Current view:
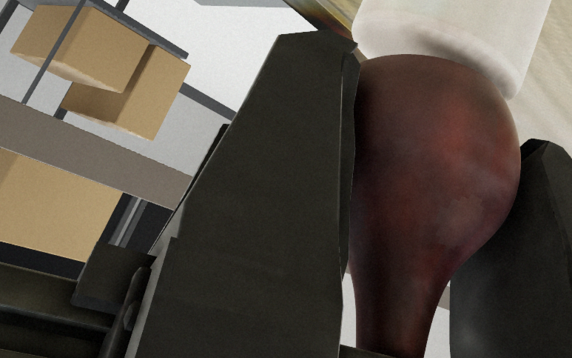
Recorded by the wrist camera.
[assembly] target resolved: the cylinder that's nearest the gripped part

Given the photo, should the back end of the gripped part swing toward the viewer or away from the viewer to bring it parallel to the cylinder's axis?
Away
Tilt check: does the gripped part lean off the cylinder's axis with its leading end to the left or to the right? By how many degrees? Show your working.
Leading end at (417, 108)
30 mm back along its center line: (396, 297)
If it were straight, that would be at (346, 290)
The difference has a component of 46.3 px to the right
At about 7.15 px/mm, that's 46.3 / 7.15 = 6.5 mm
Its back end leans asin(6.5 / 30) = 13° that way, so its leading end points to the left
=> Left, 13°
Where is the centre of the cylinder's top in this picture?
(431, 68)
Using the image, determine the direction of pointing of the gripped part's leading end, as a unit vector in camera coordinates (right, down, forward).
[0.12, -0.84, 0.53]
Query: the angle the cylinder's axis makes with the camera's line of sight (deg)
70°
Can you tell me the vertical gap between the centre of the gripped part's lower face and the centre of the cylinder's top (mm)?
7.3 mm
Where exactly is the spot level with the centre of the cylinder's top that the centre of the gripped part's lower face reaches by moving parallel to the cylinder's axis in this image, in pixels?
(433, 68)
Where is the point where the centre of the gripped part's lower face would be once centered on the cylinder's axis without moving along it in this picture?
(415, 107)
